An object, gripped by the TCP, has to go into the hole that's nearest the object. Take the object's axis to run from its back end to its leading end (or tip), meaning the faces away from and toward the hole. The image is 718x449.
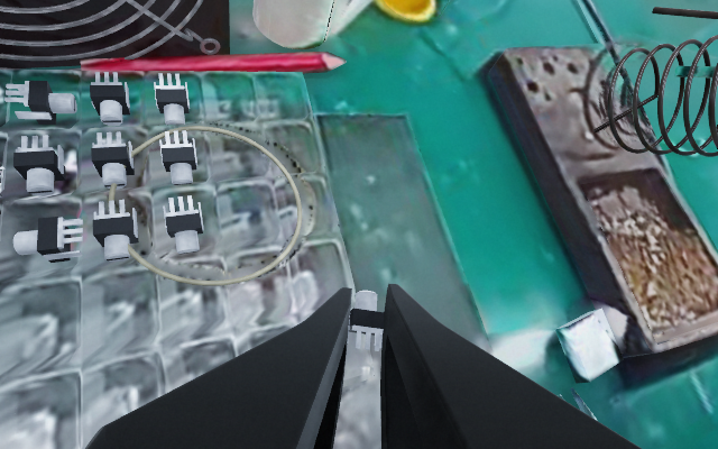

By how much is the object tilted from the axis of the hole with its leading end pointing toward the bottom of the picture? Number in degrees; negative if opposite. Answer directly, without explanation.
-1
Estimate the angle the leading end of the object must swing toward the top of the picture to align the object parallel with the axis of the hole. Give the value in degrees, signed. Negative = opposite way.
-1
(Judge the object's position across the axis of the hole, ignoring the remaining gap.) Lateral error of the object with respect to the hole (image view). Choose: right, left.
Right
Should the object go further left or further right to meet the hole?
left
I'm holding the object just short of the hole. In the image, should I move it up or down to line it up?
down
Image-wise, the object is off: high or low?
High
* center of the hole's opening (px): (336, 343)
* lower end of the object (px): (360, 325)
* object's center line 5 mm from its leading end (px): (365, 322)
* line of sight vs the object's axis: 19°
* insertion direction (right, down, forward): [-0.27, 0.41, 0.87]
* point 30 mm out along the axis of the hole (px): (364, 323)
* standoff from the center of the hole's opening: 9 mm
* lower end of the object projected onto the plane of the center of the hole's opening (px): (352, 331)
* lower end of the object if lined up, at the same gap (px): (343, 338)
